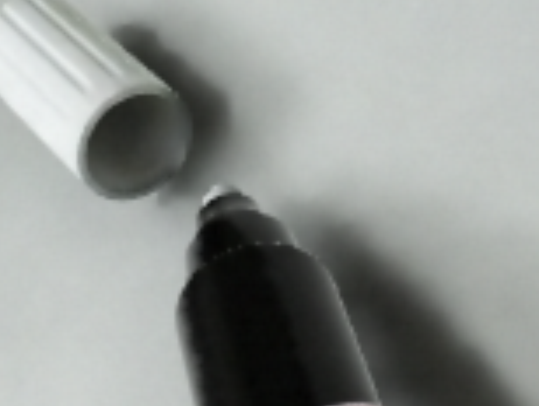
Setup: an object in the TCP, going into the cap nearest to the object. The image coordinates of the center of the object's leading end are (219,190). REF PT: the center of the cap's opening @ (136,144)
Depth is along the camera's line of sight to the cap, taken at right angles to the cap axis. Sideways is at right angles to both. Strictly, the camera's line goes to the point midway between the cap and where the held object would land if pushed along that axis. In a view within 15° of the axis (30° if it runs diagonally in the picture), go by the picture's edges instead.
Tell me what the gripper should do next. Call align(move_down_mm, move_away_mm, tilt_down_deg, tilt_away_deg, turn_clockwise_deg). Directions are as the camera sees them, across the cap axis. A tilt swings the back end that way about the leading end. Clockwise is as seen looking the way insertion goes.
align(2.3, -0.7, -16, 10, 0)
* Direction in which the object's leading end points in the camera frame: [-0.26, -0.48, 0.84]
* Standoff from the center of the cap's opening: 14.1 mm
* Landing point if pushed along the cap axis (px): (155,132)
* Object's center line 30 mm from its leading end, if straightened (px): (379,335)
